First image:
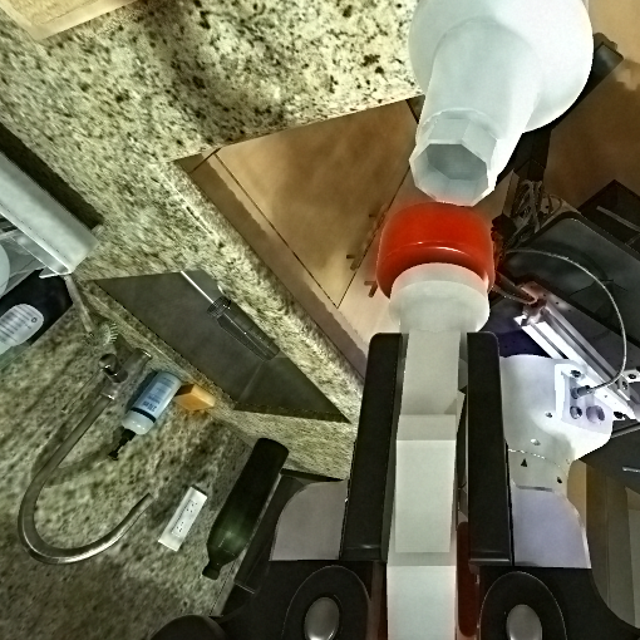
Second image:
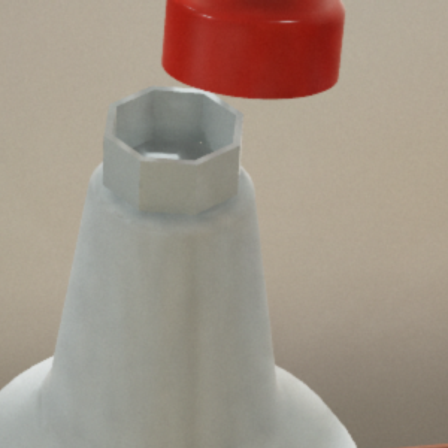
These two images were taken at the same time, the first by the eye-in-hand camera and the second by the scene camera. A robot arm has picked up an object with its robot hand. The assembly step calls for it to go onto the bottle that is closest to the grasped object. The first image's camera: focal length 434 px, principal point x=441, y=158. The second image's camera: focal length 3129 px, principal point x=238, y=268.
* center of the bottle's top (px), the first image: x=450, y=174
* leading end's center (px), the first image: x=436, y=242
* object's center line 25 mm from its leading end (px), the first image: x=433, y=316
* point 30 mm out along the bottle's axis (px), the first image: x=423, y=247
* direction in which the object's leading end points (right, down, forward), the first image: [0.01, -0.60, 0.80]
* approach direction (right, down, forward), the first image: [0.25, -0.59, 0.77]
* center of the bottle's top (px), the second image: x=174, y=124
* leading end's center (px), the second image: x=250, y=68
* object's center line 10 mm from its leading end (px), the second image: x=254, y=17
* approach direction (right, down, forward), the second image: [-0.04, 0.80, 0.59]
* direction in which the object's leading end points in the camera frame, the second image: [-0.08, 0.92, 0.38]
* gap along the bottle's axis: 15.6 mm
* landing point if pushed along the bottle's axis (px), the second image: x=246, y=138
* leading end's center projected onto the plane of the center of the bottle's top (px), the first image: x=448, y=207
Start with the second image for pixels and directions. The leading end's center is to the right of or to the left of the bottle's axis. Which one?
right
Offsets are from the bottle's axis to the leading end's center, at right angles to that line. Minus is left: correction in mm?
-13.7 mm
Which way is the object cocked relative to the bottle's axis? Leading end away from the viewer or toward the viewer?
toward
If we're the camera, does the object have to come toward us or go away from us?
away from us
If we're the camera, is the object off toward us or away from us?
toward us
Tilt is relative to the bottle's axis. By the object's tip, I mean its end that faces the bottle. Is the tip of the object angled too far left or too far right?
Too far left
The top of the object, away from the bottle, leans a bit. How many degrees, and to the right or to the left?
2° to the right
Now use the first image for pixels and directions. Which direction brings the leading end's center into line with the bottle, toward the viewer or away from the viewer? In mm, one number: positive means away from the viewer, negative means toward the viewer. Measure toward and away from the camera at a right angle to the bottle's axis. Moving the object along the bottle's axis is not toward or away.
-13.8
